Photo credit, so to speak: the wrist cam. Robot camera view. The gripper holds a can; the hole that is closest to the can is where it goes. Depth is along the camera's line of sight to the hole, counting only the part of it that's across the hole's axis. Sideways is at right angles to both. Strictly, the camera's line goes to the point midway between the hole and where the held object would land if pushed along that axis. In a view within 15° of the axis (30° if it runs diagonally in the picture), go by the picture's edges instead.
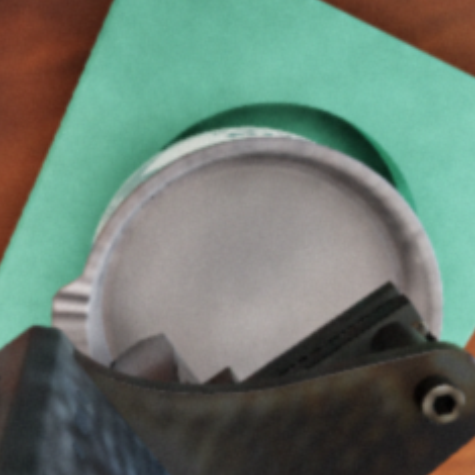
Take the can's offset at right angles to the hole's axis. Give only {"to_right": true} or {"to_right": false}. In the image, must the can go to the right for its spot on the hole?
{"to_right": true}
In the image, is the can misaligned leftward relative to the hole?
Yes
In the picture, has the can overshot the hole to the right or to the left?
It has overshot to the left.
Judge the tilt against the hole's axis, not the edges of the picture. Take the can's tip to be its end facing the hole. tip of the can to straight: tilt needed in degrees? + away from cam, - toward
-2.5°
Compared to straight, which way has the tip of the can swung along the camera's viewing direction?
Away from the camera
